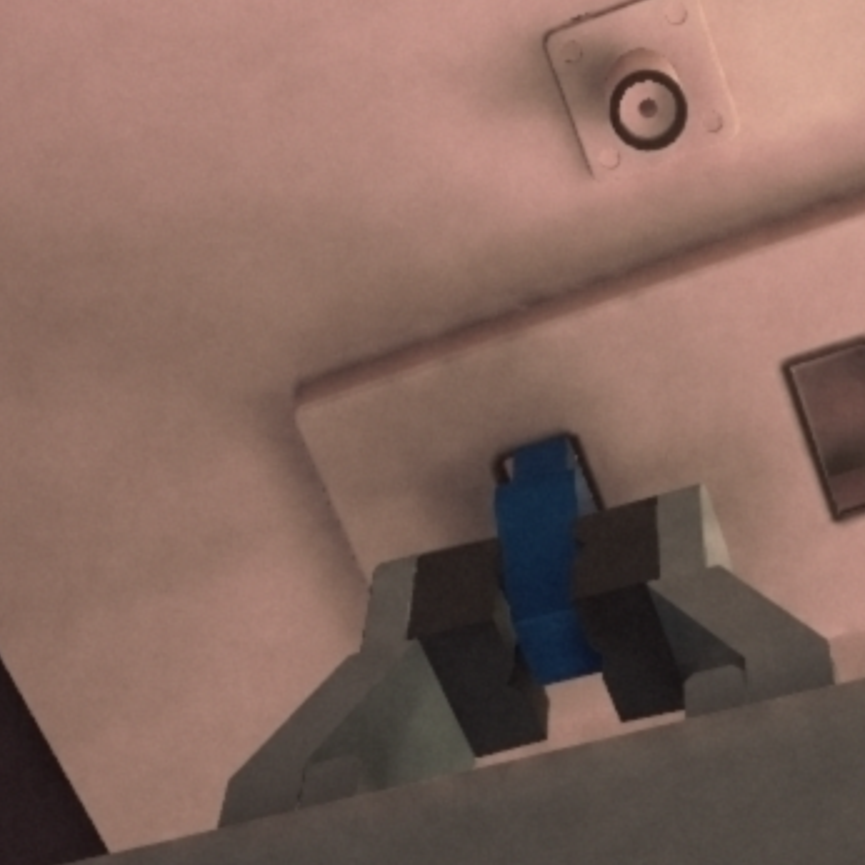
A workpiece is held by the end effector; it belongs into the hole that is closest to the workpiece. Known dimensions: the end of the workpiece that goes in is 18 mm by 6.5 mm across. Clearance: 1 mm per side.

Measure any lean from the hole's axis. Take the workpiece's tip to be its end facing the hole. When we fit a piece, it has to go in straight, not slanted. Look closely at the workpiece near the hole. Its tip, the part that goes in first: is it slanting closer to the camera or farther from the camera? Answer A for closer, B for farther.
A
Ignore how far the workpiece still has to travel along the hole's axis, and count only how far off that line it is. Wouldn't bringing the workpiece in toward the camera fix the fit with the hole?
No
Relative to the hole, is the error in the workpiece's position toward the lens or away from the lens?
Toward the lens
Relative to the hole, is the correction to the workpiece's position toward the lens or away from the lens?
Away from the lens
